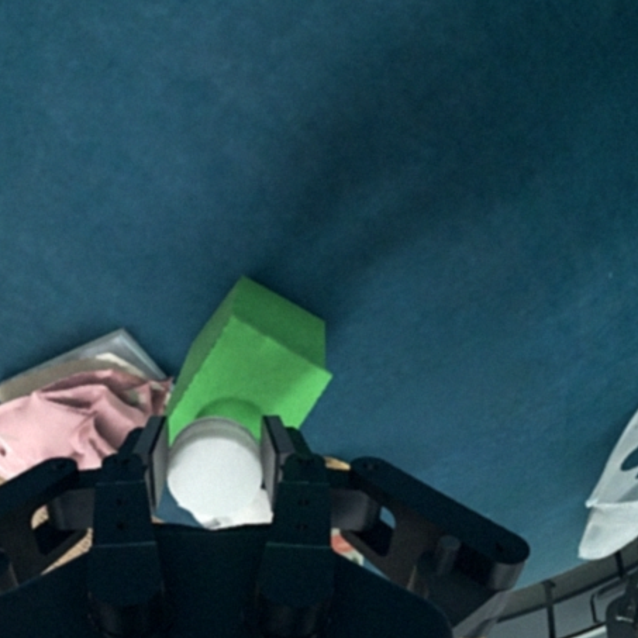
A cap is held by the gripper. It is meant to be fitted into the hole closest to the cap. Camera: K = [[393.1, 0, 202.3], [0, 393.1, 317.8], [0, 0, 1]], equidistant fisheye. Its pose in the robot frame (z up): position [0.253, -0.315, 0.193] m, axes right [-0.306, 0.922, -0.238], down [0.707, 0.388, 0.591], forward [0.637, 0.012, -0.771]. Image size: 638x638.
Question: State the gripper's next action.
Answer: Shift the cap 7.5 mm right and 2.4 mm farther from the camera. Then push it straight in.

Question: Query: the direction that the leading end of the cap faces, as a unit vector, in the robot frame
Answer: [0.56, 0.01, -0.83]

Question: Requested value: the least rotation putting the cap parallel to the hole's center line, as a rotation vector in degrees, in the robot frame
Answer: [0, 0, 0]

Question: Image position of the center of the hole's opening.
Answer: (230, 433)

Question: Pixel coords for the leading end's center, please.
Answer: (214, 458)

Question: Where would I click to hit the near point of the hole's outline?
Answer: (228, 396)

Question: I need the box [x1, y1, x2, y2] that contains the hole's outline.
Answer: [190, 396, 269, 468]

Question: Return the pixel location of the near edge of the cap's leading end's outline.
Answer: (212, 415)

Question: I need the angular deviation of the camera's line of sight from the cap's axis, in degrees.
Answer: 26

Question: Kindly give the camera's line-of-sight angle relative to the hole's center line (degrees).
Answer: 23

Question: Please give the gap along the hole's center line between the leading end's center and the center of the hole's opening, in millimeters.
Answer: 31.4

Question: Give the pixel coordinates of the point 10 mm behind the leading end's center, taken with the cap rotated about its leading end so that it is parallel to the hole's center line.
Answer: (214, 468)

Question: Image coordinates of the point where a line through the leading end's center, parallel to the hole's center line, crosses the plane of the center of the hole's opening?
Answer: (214, 430)
